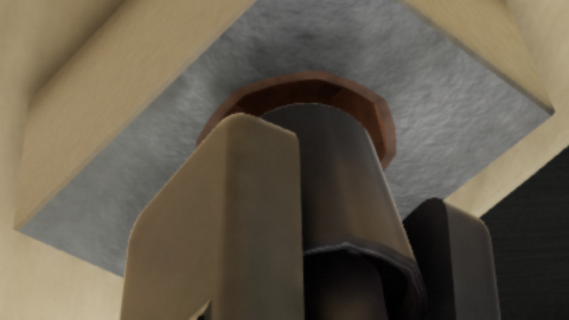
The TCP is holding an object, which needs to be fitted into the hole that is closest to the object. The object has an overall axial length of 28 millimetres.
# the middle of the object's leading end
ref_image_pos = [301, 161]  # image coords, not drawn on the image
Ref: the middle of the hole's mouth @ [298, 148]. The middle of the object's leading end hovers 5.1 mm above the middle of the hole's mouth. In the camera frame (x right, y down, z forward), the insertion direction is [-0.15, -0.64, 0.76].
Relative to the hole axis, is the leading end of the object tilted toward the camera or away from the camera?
Away
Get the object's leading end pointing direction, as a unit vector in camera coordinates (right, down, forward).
[-0.14, -0.55, 0.83]
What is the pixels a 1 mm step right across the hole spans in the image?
8.9
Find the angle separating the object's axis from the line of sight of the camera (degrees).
39 degrees
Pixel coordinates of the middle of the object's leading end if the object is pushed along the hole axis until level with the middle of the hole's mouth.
[296, 129]
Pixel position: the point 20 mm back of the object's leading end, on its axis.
[325, 296]
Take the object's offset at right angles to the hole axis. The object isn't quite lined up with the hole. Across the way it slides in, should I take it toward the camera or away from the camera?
away
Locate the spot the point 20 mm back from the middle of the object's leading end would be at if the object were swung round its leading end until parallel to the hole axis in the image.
[326, 313]
